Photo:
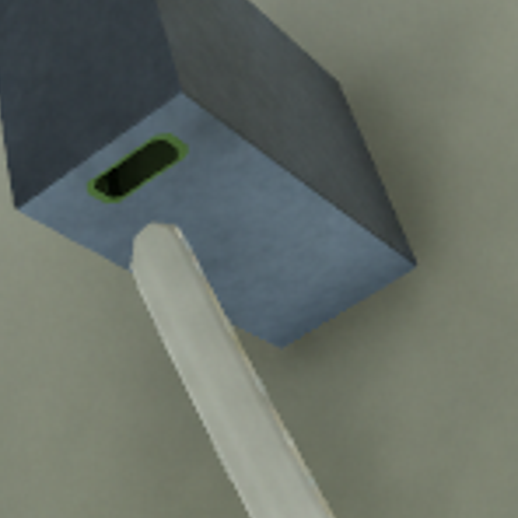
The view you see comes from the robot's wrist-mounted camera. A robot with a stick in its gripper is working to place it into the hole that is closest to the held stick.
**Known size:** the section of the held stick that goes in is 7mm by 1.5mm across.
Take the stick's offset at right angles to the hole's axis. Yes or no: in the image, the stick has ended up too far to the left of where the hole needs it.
Yes

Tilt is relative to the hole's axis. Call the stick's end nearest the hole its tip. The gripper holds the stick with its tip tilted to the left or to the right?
The tip is tilted to the left.

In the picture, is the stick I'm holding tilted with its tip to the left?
Yes

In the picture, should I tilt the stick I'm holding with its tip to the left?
No

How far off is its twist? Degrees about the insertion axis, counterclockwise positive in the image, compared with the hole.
+8.2

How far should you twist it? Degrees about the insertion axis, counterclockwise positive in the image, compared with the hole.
-8.2

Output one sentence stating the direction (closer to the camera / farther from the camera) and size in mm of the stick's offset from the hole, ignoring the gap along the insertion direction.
The stick is 3 mm closer to the camera.
